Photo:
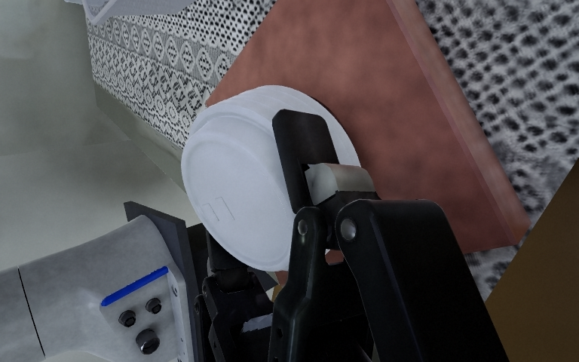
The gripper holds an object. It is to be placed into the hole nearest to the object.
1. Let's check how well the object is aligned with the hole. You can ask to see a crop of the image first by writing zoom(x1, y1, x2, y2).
zoom(170, 0, 520, 350)
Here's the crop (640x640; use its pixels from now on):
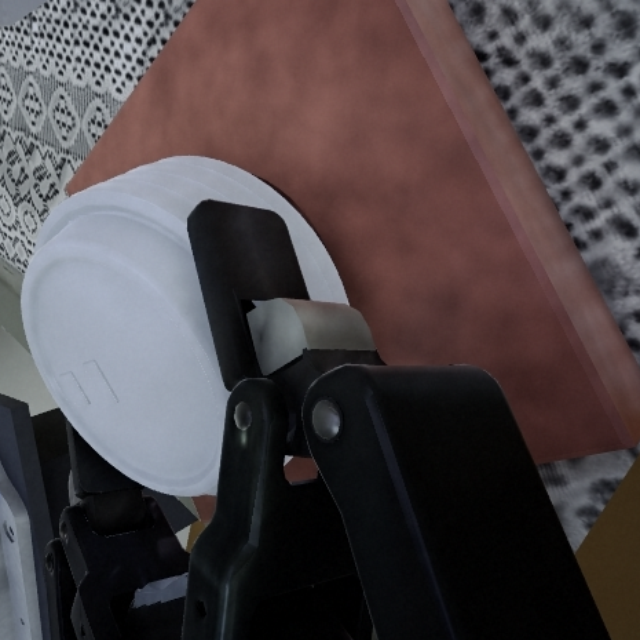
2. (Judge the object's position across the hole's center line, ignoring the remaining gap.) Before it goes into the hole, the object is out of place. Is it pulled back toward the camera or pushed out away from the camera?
Pulled back
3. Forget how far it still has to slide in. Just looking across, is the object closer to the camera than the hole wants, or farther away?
closer
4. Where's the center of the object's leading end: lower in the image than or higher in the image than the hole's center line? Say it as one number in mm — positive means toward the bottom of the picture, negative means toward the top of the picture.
-2
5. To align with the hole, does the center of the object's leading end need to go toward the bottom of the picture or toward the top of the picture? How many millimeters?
2 mm down
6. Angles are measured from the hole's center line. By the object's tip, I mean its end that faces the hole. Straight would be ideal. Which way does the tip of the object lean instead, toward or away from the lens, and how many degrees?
Away from the lens, 3°
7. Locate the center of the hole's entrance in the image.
(228, 313)
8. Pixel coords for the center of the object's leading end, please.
(216, 307)
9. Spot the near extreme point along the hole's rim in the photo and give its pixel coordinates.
(339, 283)
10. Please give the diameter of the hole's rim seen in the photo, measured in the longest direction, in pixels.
280
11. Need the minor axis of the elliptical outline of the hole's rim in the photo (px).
193
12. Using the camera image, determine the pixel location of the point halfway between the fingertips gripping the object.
(143, 276)
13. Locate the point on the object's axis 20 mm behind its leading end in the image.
(169, 342)
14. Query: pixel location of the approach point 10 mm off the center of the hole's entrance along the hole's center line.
(204, 319)
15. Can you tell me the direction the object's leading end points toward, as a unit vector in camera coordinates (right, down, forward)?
[0.58, -0.46, 0.67]
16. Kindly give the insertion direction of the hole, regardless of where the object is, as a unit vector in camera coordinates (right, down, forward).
[0.72, -0.22, 0.66]
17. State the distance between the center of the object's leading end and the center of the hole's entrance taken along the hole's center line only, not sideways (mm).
16
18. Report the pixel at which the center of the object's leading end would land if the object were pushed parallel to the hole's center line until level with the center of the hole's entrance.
(255, 297)
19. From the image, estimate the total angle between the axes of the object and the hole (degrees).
16
